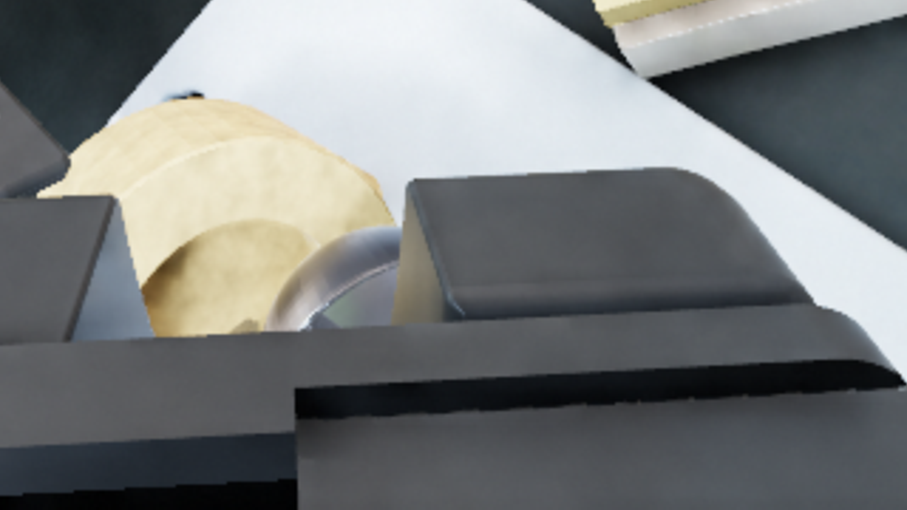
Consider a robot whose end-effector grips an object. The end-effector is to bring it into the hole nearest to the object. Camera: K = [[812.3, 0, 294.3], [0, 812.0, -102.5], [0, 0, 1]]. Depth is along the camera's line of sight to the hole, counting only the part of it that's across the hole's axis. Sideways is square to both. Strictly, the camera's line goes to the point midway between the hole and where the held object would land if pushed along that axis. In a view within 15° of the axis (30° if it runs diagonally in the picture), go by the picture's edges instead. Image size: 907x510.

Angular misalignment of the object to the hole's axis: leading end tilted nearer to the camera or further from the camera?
Nearer
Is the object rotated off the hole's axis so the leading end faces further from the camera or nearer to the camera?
Nearer
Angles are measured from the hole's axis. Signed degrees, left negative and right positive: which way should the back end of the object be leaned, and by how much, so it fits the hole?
+14°
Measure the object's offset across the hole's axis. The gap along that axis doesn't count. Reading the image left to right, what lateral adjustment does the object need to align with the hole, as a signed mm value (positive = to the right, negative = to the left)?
-23.8 mm
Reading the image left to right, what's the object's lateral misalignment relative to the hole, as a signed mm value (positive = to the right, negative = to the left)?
+23.8 mm
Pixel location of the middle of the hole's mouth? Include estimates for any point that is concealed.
(238, 346)
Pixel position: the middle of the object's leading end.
(345, 280)
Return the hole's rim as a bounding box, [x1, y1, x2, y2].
[112, 219, 349, 477]
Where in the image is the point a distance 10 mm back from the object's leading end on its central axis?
(365, 316)
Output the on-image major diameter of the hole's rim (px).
276 px
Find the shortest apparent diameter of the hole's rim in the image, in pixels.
216 px
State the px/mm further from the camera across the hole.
4.1
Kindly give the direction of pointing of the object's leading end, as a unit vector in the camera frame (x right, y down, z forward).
[-0.33, -0.26, 0.91]
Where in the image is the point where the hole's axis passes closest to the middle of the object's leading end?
(261, 377)
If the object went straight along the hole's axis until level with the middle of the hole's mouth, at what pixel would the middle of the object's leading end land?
(318, 256)
